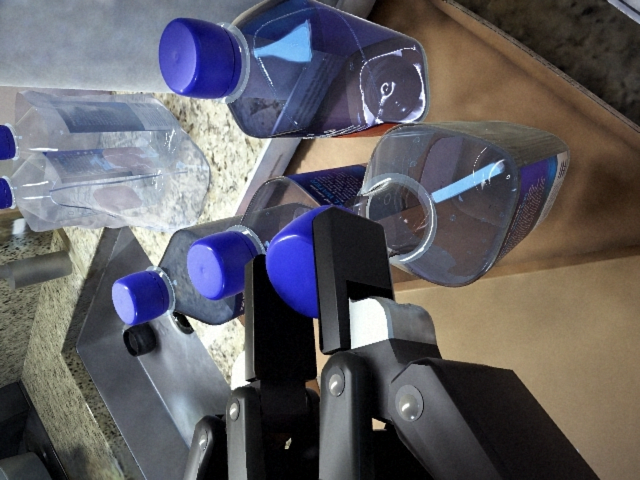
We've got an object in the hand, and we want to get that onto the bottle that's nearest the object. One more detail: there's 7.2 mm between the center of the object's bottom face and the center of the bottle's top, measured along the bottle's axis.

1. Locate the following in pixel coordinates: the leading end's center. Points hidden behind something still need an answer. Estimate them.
(340, 246)
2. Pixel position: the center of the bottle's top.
(364, 230)
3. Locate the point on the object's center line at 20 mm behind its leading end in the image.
(305, 275)
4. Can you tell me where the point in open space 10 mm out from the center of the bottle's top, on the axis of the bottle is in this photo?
(347, 237)
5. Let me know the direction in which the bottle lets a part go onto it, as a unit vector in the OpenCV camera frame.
[0.61, -0.22, 0.76]
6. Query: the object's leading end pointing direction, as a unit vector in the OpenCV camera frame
[0.53, -0.42, 0.74]
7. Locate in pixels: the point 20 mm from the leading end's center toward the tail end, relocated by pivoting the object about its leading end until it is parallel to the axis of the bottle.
(300, 262)
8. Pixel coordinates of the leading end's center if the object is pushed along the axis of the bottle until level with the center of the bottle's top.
(352, 241)
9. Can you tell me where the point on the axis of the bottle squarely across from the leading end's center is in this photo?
(352, 235)
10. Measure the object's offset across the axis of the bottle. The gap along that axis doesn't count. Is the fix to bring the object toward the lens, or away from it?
Toward the lens, 6 mm.
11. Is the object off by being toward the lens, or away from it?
Away from the lens, 6 mm.
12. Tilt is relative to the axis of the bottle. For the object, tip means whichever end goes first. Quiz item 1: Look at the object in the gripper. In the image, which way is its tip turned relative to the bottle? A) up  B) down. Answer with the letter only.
A
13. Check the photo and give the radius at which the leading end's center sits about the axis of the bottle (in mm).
6 mm
